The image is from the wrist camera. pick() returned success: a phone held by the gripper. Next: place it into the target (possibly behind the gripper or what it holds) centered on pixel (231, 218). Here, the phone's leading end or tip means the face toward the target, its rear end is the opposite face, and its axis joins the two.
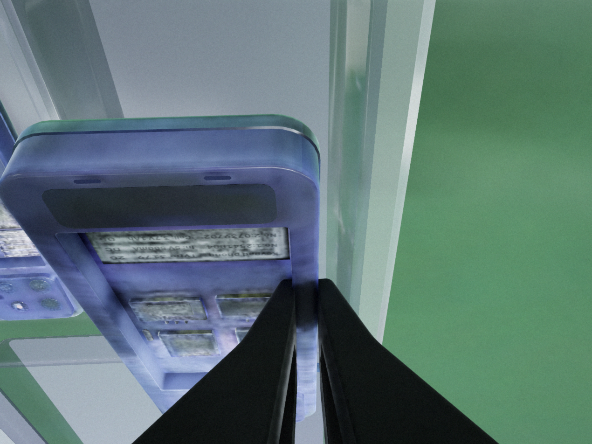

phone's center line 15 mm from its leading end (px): (222, 349)
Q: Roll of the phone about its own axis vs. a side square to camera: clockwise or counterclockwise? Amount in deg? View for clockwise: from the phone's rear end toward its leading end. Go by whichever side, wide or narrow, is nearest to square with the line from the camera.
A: counterclockwise, 10°
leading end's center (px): (226, 298)
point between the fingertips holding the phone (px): (306, 299)
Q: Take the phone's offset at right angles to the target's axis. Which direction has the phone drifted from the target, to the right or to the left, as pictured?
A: It has drifted to the right.
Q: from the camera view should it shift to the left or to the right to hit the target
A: to the left
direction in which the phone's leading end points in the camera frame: [-0.02, -0.78, 0.62]
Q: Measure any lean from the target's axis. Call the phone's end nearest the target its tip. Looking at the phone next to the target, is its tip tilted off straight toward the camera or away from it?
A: Its tip is tilted off toward the camera.
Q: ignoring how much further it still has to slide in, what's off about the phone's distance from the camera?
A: it's too close
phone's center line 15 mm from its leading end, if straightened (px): (222, 345)
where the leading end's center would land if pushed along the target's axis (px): (234, 215)
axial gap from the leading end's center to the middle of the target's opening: 34 mm
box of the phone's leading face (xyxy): [35, 111, 328, 384]
